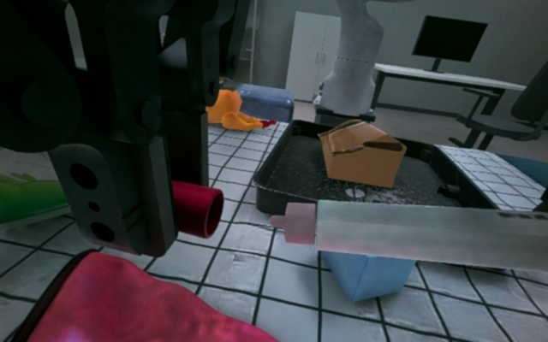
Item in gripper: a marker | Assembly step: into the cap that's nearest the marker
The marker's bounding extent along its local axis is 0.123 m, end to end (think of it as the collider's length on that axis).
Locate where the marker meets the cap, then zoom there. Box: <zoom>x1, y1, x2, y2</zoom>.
<zoom>140, 70, 400, 330</zoom>
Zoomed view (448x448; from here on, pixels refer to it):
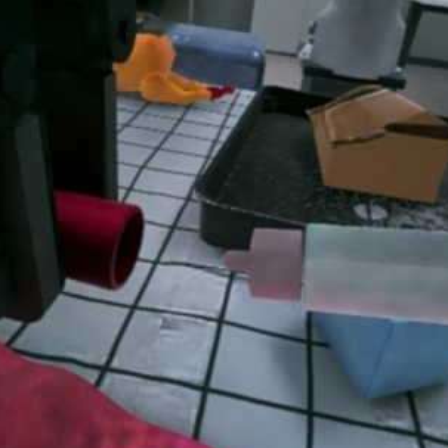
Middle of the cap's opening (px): [129, 248]
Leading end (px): [222, 259]
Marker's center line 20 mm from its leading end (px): [332, 267]
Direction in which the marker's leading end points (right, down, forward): [-0.98, -0.03, 0.22]
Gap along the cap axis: 17.7 mm
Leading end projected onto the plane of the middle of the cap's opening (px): [132, 239]
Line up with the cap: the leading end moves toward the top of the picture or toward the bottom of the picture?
Down
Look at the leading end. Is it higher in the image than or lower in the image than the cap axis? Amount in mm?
1.7 mm higher
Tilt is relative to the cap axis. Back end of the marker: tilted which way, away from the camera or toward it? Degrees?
Toward the camera, 8°
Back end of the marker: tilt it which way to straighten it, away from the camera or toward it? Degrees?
Away from the camera, 8°
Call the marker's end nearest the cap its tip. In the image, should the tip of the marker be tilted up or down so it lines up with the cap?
up
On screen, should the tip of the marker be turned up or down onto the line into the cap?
up
